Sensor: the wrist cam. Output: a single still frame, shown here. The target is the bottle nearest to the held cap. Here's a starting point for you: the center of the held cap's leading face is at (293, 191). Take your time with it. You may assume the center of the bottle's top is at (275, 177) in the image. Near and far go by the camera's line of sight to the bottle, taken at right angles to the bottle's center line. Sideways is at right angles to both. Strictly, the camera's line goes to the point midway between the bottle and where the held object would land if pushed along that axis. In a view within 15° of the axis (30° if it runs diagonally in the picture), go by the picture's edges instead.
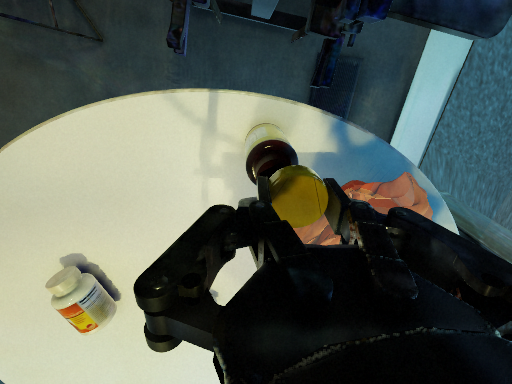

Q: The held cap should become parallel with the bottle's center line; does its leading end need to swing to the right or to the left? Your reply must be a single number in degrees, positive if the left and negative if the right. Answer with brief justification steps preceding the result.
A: Leading end at (293, 191)
10 mm back along its center line: (296, 199)
If it were straight, that would be at (296, 198)
The difference has a component of 0.2 px to the left
At about 1.54 px/mm, that's 0.2 / 1.54 = 0.1 mm
Its back end leans asin(0.1 / 10) = 1° that way, so its leading end points to the right
Answer: 1

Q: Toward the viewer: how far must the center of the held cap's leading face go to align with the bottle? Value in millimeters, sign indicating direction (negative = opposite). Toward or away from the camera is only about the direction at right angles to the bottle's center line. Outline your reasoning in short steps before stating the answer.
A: Leading end at (293, 191), bottle at (275, 177)
Gap along the axis ≈ 36.4 mm
Pushed straight on, it lands at (285, 171)
Its miss has a component of 2.4 px toward the viewer
Scale that way ≈ 1.1 px/mm
Offset = 2.4 / 1.1 = 2.2 mm
Answer: -2.2
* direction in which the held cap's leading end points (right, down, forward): [-0.04, -0.47, 0.88]
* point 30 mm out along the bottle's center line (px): (281, 194)
